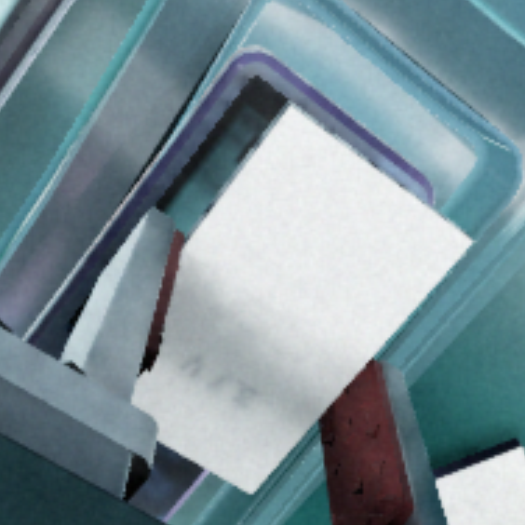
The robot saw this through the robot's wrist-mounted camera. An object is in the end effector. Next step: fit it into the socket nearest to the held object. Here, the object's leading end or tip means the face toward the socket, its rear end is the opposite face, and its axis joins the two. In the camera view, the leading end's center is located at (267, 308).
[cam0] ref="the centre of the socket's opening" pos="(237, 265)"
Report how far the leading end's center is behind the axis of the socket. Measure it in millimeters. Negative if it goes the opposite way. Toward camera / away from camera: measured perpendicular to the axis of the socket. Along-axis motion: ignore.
1.3

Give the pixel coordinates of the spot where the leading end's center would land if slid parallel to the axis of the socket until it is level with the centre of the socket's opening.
(261, 268)

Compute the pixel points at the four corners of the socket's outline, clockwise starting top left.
(254, 70), (420, 199), (223, 433), (60, 329)

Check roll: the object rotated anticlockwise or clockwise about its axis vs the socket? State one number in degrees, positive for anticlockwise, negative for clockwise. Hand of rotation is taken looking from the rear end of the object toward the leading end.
1

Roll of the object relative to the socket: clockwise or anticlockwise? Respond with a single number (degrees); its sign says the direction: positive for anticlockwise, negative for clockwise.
1
